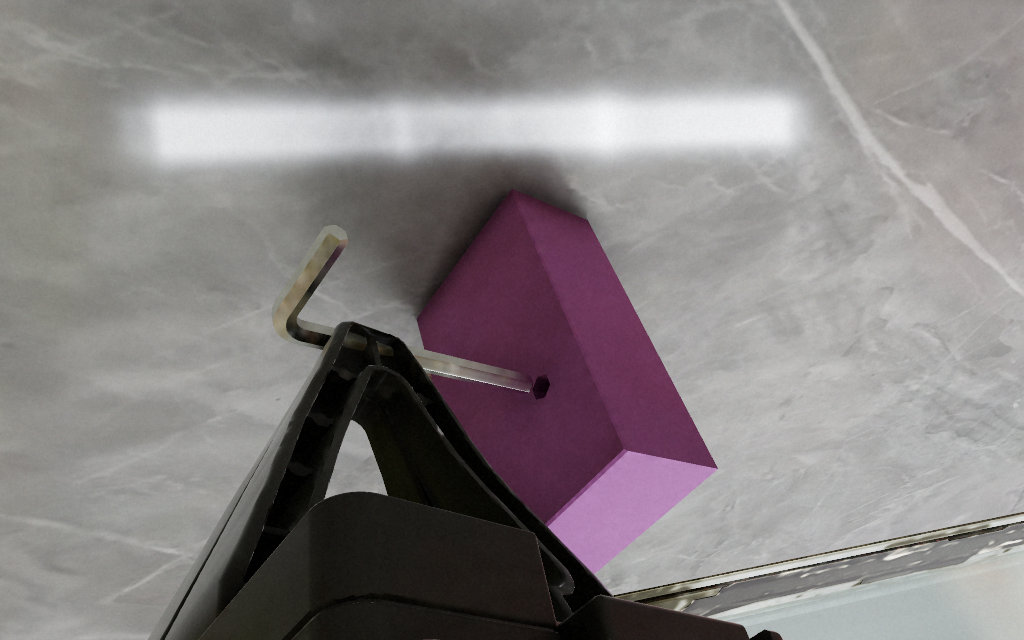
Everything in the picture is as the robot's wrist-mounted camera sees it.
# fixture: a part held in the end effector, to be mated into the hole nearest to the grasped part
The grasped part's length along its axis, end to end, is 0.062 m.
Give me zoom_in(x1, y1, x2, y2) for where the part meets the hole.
zoom_in(400, 300, 570, 470)
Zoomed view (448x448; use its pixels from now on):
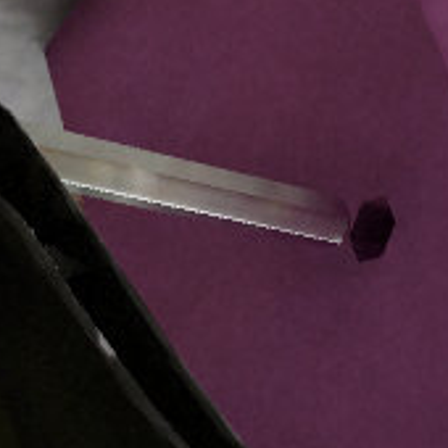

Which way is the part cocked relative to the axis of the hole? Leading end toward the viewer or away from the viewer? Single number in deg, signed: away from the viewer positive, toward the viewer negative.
5

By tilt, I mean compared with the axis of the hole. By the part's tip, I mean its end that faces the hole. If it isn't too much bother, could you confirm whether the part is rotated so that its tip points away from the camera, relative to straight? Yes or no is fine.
Yes
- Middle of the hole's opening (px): (371,229)
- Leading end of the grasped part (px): (337,223)
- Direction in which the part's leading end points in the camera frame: [0.74, 0.23, 0.63]
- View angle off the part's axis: 49 degrees
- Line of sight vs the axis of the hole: 52 degrees
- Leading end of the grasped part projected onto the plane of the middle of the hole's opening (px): (369,231)
